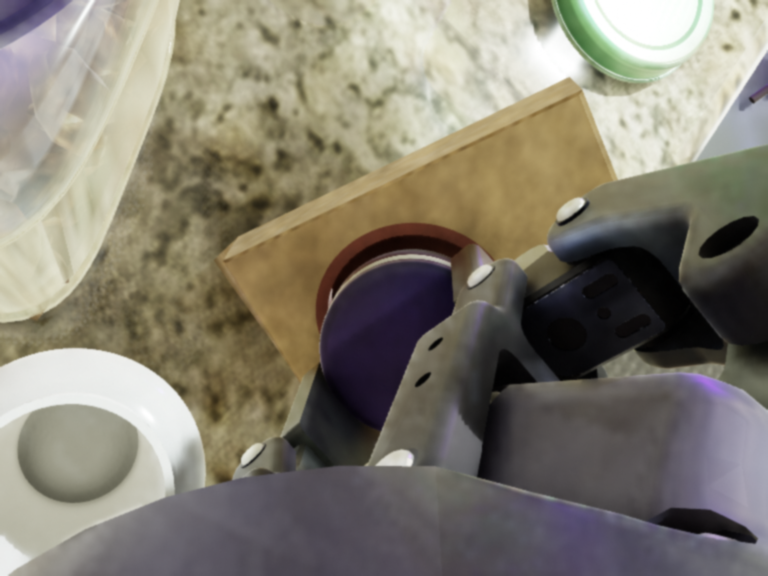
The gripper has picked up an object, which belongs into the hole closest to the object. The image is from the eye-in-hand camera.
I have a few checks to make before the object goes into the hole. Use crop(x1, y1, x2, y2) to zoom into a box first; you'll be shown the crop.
crop(280, 180, 560, 460)
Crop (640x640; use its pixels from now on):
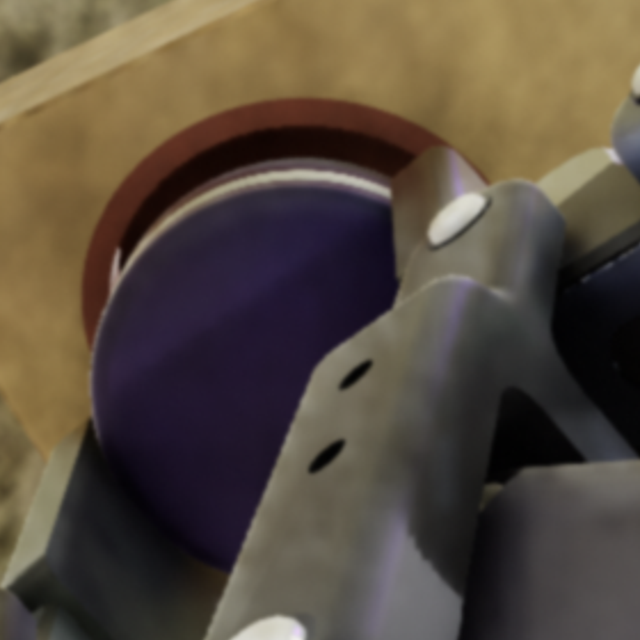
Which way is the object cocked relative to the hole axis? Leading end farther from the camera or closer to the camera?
Farther
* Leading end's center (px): (303, 349)
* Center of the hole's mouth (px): (305, 310)
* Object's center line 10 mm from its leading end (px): (300, 382)
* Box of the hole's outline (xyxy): [109, 125, 503, 477]
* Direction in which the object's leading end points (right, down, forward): [0.06, -0.26, 0.96]
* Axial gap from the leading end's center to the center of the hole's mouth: 9.4 mm
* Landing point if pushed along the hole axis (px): (305, 307)
